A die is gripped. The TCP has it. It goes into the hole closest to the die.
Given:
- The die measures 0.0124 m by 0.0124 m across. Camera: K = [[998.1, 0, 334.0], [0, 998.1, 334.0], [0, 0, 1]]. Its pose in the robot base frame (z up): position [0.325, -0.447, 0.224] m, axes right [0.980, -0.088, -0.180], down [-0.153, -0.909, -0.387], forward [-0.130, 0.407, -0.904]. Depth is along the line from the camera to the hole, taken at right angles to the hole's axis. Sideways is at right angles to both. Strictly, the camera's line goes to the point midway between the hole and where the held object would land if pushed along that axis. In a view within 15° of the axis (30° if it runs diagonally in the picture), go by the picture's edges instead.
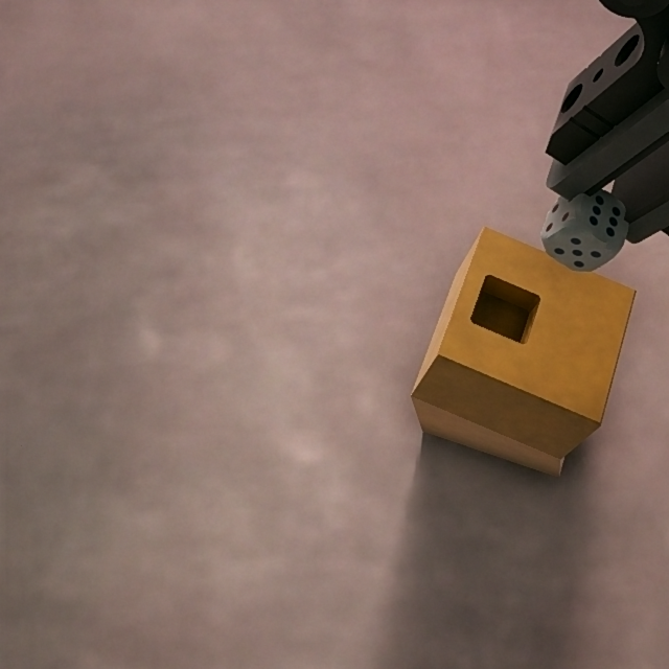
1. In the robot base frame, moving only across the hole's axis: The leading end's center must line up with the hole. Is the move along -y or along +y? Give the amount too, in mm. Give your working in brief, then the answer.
Move right ≈ -1.5 mm, along [0.71, -0.66, -0.26]
Move farther from the camera ≈ -5.6 mm, along [0.61, 0.75, -0.24]
y: -1.5 × -0.66 + -5.6 × 0.75 = -3.2 mm
=> 3.2 mm -y
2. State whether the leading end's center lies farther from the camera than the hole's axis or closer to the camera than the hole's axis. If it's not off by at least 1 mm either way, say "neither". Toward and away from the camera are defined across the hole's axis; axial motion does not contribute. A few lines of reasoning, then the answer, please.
Leading end at (565, 240), hole at (506, 308)
Gap along the axis ≈ 24.9 mm
Pushed straight in, it lands at (523, 296)
Its miss has a component of 20.6 px farther from the camera
Scale that way ≈ 3.7 px/mm
Offset = 20.6 / 3.7 = 5.6 mm
=> farther
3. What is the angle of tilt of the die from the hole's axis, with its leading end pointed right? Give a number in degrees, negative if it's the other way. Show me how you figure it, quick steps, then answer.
Leading end at (565, 240)
10 mm back along its center line: (596, 221)
If it were straight, that would be at (584, 214)
The difference has a component of 13.5 px right
At about 5.14 px/mm, that's 13.5 / 5.14 = 2.6 mm
Its tail end leans asin(2.6 / 10) = 15° that way, so its leading end points left
=> -15
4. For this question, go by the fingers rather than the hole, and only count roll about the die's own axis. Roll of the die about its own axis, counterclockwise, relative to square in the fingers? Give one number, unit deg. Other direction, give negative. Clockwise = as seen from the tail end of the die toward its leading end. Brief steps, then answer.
Across its leading end, its midline runs from (541, 225) to (589, 256)
Square in the fingers, that would run from (541, 225) to (589, 256)
So it's rolled about 0°
=> 0
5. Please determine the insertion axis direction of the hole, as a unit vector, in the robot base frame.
[-0.35, -0.01, -0.94]
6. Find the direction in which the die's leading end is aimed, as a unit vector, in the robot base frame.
[-0.57, 0.11, -0.82]
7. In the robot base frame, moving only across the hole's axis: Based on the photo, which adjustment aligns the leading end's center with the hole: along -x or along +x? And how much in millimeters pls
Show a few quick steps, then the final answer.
Move right ≈ -1.5 mm, along [0.71, -0.66, -0.26]
Move farther from the camera ≈ -5.6 mm, along [0.61, 0.75, -0.24]
x: -1.5 × 0.71 + -5.6 × 0.61 = -4.5 mm
=> 4.5 mm -x
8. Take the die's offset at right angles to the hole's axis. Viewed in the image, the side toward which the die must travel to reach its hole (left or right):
Left
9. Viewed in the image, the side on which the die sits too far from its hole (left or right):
Right
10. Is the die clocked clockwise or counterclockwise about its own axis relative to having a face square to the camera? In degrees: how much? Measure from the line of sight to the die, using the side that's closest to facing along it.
32 degrees counterclockwise
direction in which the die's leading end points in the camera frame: [-0.42, 0.31, 0.85]
